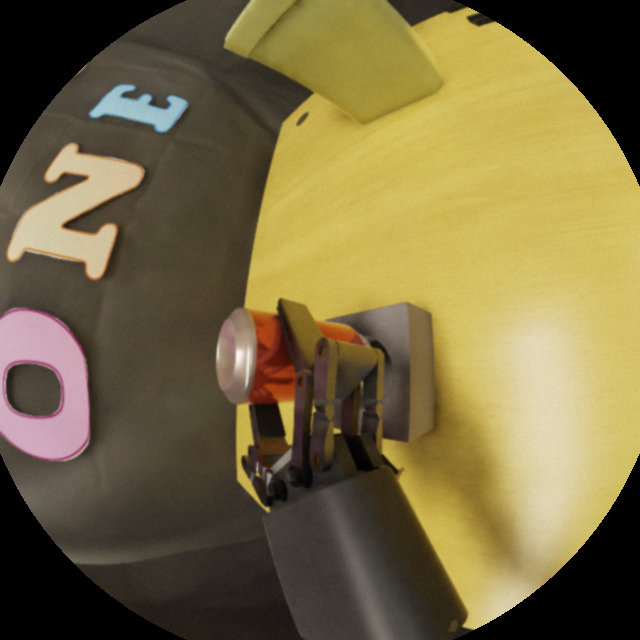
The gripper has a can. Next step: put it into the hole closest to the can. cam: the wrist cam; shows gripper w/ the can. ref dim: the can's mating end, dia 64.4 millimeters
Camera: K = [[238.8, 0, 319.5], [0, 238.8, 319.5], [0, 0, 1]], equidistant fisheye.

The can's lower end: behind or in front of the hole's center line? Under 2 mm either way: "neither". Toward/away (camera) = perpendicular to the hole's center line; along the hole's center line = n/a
behind

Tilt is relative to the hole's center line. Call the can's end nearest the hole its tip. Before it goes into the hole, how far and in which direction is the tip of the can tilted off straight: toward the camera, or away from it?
4° toward the camera

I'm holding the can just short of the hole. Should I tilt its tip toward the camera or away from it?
Away from the camera.

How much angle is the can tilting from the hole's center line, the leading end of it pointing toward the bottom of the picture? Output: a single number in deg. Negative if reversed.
0

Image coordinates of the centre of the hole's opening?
(360, 373)

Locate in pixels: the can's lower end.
(351, 361)

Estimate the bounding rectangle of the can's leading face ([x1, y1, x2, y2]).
[332, 332, 374, 390]

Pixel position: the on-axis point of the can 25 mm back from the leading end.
(330, 360)

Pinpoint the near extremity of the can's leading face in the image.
(374, 361)

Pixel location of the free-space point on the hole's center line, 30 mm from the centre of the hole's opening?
(337, 373)

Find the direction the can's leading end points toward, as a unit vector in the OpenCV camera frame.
[0.79, 0.14, 0.60]

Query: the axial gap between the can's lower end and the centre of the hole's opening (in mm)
3.9

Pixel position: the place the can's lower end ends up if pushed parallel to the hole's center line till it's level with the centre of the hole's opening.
(354, 361)
